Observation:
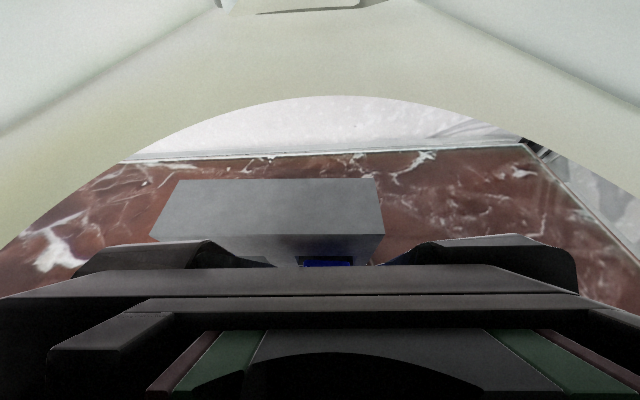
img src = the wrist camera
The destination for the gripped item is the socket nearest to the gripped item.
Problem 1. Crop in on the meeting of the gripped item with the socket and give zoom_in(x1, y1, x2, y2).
zoom_in(280, 210, 390, 320)
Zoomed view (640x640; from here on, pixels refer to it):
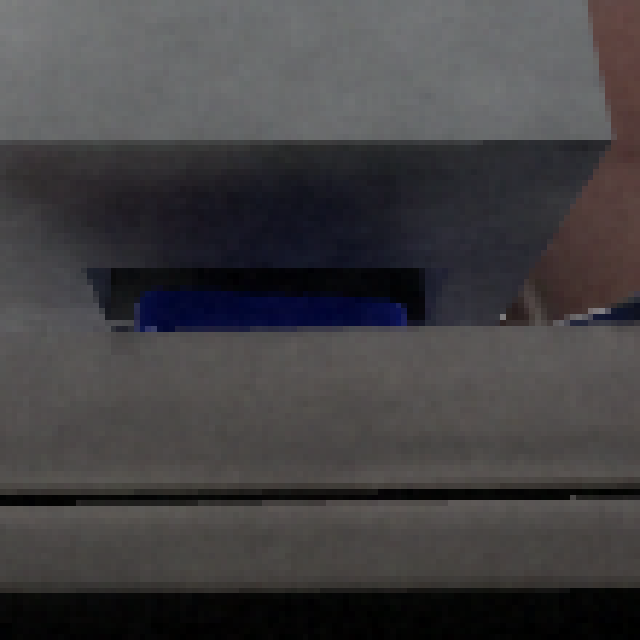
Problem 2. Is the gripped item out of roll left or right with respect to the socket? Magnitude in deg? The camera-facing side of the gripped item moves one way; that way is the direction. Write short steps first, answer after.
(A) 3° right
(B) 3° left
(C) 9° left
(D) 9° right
Across its leading end, its midline runs from (136, 301) to (398, 313)
Matched to the socket, that would run from (136, 308) to (402, 307)
So it's rolled about 9° right
Answer: D
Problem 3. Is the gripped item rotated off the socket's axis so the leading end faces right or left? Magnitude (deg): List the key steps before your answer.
Leading end at (269, 307)
10 mm back along its center line: (270, 414)
If it were straight, that would be at (270, 414)
The difference has a component of 0.4 px right
At about 10.58 px/mm, that's 0.4 / 10.58 = 0.0 mm
Its tail end leans asin(0.0 / 10) = 0° that way
Answer: 0°
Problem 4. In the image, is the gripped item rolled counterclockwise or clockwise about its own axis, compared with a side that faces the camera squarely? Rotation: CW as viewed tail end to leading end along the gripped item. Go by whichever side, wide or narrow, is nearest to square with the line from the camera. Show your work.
Across its leading end, its midline runs from (136, 301) to (398, 313)
Square to the camera, that would run from (137, 308) to (402, 307)
So it's rolled about 10° clockwise
Answer: Clockwise
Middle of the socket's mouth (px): (266, 296)
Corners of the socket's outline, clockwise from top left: (83, 267), (450, 267), (426, 322), (106, 321)
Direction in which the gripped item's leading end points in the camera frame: [0.00, -0.82, 0.57]
